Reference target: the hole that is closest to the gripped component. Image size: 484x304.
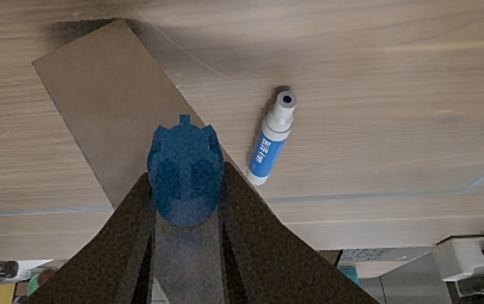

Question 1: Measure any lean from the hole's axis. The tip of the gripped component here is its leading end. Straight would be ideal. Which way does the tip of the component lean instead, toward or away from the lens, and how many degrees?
Toward the lens, 4°

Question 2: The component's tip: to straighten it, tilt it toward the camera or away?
Away, by 4°.

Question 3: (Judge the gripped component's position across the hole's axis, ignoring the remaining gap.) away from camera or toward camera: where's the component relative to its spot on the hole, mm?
toward camera, 6.2 mm

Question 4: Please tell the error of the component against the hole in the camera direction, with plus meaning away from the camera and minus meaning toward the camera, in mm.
-6.2 mm

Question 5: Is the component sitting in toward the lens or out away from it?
in
